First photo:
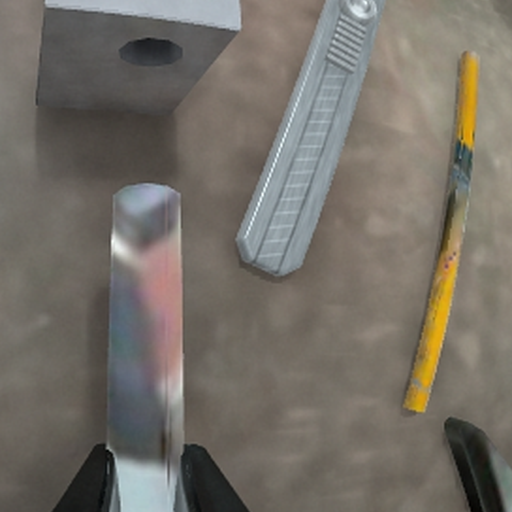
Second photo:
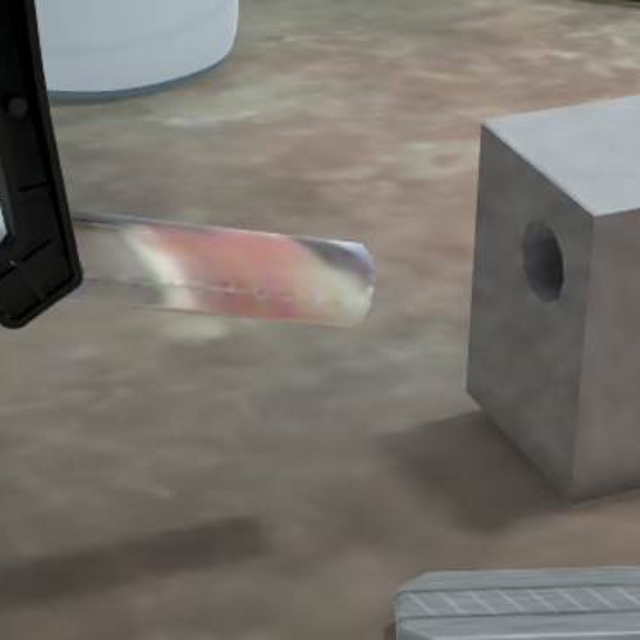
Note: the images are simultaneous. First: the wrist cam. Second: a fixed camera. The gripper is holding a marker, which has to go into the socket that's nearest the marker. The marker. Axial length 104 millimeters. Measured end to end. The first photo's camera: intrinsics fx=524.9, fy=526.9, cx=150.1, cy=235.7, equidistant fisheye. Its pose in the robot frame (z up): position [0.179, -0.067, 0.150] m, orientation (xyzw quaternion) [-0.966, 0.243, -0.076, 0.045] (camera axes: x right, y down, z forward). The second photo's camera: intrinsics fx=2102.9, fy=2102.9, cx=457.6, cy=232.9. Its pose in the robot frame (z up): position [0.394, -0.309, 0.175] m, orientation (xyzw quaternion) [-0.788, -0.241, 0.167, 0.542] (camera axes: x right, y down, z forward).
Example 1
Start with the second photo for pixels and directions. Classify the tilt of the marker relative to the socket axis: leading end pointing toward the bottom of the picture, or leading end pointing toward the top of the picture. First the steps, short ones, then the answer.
Leading end at (355, 285)
30 mm back along its center line: (184, 268)
If it were straight, that would be at (182, 318)
The difference has a component of 49.0 px toward the top of the picture
At about 6.33 px/mm, that's 49.0 / 6.33 = 7.7 mm
Its back end leans asin(7.7 / 30) = 15° that way, so its leading end points toward the bottom of the picture
Answer: Down
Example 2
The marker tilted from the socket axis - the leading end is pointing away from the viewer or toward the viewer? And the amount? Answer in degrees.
5 degrees away
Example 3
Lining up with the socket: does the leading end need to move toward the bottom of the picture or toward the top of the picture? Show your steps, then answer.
Leading end at (355, 285), socket at (542, 261)
Gap along the axis ≈ 34.7 mm
Pushed straight in, it lands at (540, 250)
Its miss has a component of 10.6 px toward the top of the picture
Scale that way ≈ 5.84 px/mm
Offset = 10.6 / 5.84 = 1.8 mm
Answer: Down
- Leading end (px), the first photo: (147, 199)
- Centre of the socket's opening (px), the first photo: (150, 53)
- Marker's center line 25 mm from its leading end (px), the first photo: (146, 316)
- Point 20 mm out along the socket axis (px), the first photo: (150, 134)
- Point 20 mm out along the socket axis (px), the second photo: (437, 281)
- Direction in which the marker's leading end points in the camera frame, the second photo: [0.87, 0.10, 0.47]
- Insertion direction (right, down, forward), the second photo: [0.89, -0.16, 0.42]
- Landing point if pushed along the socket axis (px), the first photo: (148, 49)
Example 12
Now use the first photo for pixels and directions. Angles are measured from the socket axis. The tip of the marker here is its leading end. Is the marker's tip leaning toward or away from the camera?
It's leaning away from the camera.
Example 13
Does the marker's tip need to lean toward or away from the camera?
It needs to lean toward the camera.
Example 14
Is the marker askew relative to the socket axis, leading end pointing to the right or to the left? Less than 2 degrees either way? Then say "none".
none
